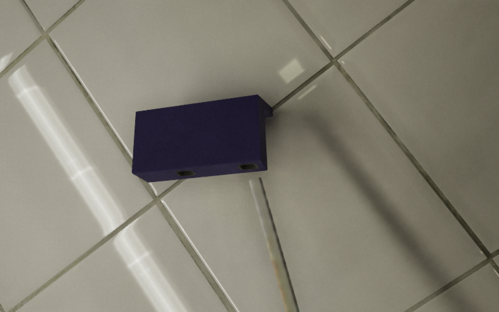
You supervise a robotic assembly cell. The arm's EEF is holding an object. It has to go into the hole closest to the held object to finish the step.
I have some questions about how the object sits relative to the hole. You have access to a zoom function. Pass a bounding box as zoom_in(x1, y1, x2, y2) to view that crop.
zoom_in(210, 140, 310, 240)
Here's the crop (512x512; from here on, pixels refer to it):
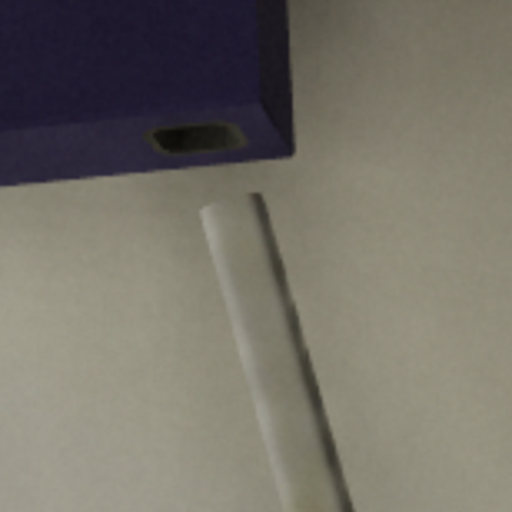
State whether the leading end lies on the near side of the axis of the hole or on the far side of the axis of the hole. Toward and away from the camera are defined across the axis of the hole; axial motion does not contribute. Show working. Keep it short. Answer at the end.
Leading end at (233, 209), hole at (196, 138)
Gap along the axis ≈ 5.1 mm
Pushed straight in, it lands at (230, 145)
Its miss has a component of 7.7 px to the far side
Scale that way ≈ 4.06 px/mm
Offset = 7.7 / 4.06 = 1.9 mm
Final answer: far side
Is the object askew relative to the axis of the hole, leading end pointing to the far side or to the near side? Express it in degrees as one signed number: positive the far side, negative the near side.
5
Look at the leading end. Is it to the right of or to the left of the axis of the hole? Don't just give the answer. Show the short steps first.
Leading end at (233, 209), hole at (196, 138)
Gap along the axis ≈ 5.1 mm
Pushed straight in, it lands at (230, 145)
Its miss has a component of 34.5 px right
Scale that way ≈ 13.18 px/mm
Offset = 34.5 / 13.18 = 2.6 mm
Final answer: right
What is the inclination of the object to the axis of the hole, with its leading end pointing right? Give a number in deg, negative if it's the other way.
-13
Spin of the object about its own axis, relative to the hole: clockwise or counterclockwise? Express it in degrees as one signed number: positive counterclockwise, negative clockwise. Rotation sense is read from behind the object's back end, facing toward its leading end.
-2
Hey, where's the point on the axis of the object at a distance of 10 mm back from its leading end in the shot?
(268, 331)
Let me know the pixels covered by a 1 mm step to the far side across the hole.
4.1
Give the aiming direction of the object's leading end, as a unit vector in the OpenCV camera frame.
[-0.25, -0.88, 0.41]
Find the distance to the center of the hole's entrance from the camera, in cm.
15.5 cm
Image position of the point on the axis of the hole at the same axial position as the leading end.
(198, 203)
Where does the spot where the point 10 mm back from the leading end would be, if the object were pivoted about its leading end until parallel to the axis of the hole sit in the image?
(239, 339)
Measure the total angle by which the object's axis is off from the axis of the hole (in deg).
14
